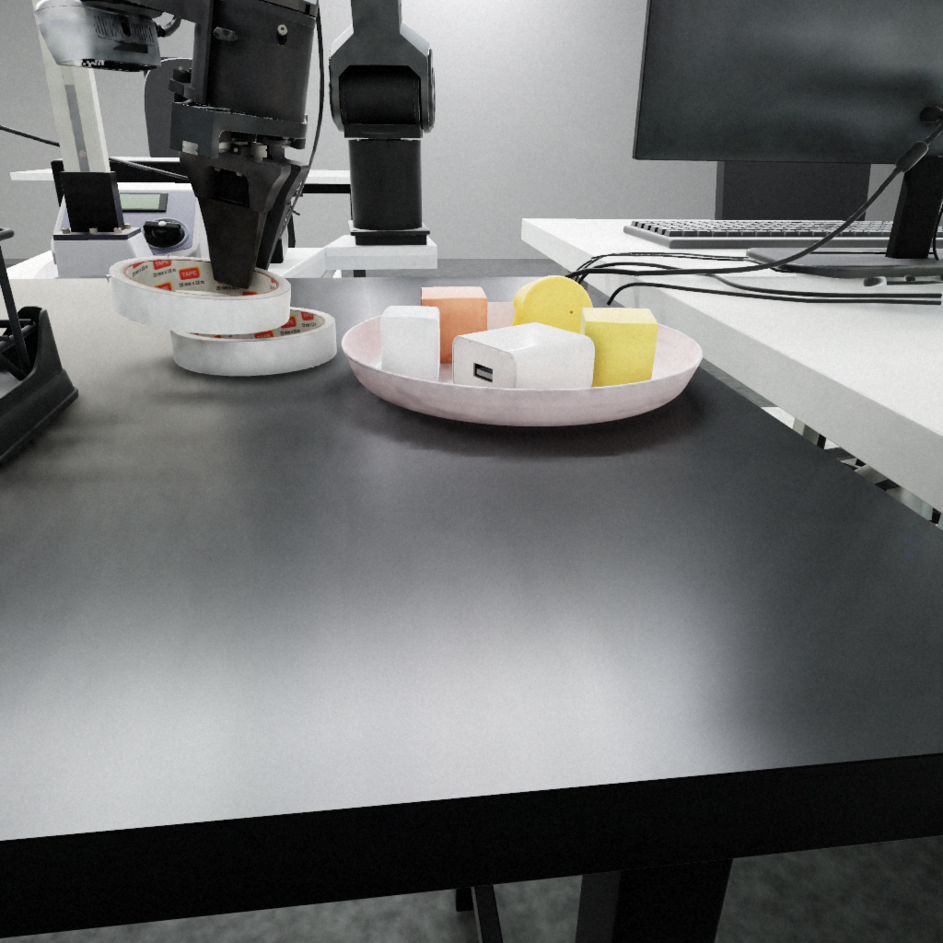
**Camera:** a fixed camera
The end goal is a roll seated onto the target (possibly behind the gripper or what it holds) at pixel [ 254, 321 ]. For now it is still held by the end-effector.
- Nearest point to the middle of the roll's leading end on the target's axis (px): [252, 305]
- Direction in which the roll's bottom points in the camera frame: [-0.16, 0.89, 0.42]
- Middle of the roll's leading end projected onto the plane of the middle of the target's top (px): [205, 326]
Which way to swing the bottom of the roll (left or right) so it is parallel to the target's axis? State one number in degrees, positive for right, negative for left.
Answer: 7.1
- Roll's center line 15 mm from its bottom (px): [203, 282]
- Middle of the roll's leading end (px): [203, 309]
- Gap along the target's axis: 9 mm
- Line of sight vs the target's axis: 77.7 degrees
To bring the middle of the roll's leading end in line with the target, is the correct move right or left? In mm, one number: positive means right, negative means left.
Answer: 26
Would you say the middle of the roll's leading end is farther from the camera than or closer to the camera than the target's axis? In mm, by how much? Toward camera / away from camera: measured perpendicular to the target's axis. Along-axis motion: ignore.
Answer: Hard to tell from this view: probably between 13 mm closer and 2 mm closer. I'd look again from closer, or from another side.
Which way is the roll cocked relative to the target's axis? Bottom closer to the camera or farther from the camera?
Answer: Farther
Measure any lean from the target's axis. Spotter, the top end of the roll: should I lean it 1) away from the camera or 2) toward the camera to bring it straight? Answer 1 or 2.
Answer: 1
